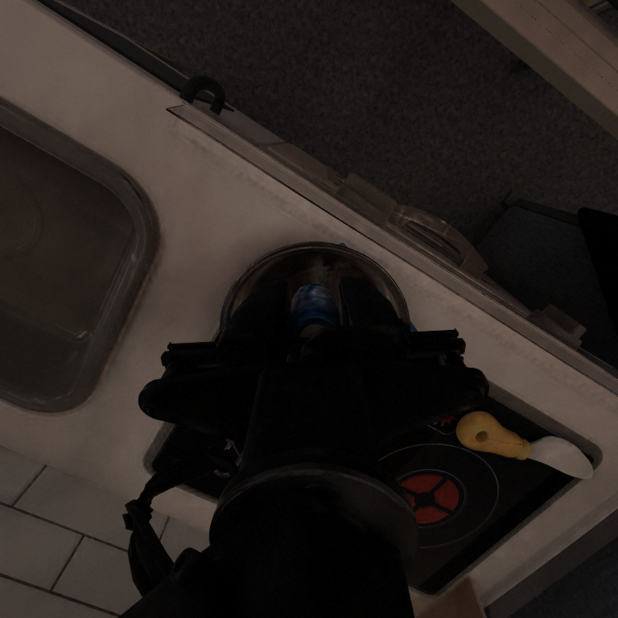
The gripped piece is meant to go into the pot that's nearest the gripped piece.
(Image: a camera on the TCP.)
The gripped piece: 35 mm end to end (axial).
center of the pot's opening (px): (314, 335)
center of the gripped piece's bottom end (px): (314, 303)
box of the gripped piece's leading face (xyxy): [291, 282, 337, 324]
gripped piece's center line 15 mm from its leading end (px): (314, 317)
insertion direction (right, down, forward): [0.02, -0.40, 0.92]
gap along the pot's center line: 8.7 mm
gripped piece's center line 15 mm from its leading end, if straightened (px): (314, 317)
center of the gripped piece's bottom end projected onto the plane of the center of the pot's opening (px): (314, 297)

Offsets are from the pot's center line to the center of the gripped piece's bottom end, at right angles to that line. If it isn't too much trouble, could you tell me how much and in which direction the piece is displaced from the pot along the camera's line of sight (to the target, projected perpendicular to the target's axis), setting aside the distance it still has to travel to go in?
21.5 mm toward the camera

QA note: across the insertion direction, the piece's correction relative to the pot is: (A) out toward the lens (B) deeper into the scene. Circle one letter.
B

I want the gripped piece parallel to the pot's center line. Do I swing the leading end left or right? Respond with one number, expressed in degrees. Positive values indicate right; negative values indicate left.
1
